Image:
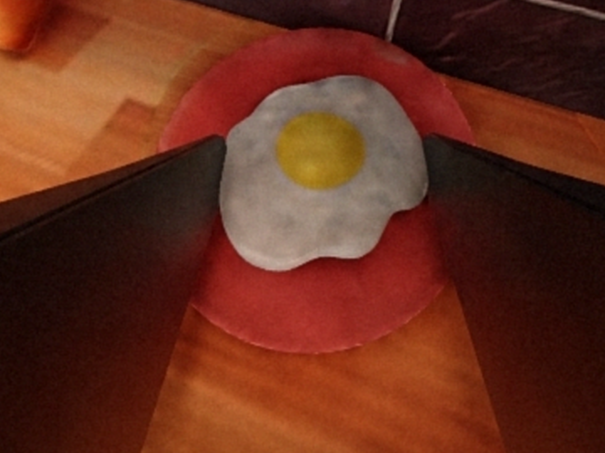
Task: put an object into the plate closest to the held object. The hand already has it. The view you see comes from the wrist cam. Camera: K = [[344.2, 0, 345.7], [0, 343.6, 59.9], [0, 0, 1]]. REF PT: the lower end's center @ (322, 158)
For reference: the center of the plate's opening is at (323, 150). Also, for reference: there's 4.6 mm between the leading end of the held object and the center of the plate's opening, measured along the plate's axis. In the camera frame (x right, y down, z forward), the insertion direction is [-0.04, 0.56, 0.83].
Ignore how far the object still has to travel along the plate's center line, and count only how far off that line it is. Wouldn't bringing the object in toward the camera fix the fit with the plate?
No
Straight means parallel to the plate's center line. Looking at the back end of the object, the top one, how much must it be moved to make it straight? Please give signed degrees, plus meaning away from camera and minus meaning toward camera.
-8°
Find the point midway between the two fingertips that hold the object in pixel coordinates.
(323, 145)
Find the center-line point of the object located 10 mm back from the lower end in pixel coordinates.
(322, 141)
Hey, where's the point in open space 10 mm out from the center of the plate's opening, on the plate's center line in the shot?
(323, 138)
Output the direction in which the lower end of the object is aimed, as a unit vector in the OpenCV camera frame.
[-0.04, 0.67, 0.74]
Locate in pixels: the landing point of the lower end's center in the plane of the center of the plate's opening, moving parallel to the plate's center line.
(322, 164)
